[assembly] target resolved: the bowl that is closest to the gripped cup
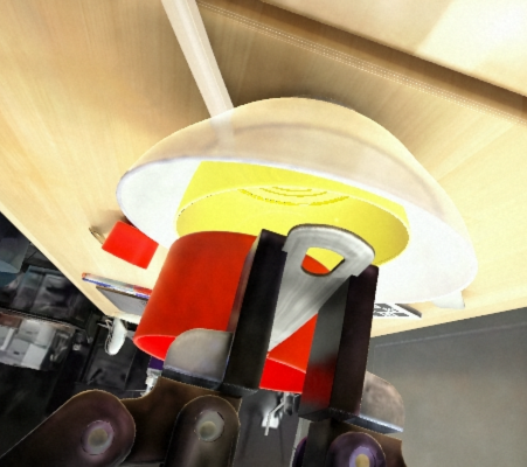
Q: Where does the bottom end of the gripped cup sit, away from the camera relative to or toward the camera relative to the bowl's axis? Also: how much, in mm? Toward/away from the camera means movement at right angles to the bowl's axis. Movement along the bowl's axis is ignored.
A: 0 mm
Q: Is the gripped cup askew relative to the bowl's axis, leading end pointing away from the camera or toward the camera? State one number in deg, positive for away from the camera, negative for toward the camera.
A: +6
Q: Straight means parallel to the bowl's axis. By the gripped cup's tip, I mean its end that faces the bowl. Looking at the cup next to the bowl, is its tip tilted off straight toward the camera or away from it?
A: Its tip is tilted off away from the camera.
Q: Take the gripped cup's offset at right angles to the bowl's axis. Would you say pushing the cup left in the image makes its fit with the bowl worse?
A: Yes
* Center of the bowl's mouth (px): x=289, y=250
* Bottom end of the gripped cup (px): x=255, y=270
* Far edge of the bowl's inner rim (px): x=277, y=288
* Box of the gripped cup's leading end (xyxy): [173, 228, 339, 302]
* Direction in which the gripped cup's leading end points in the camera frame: [0.22, -0.87, 0.45]
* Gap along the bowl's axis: 14 mm
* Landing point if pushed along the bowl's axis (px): x=262, y=244
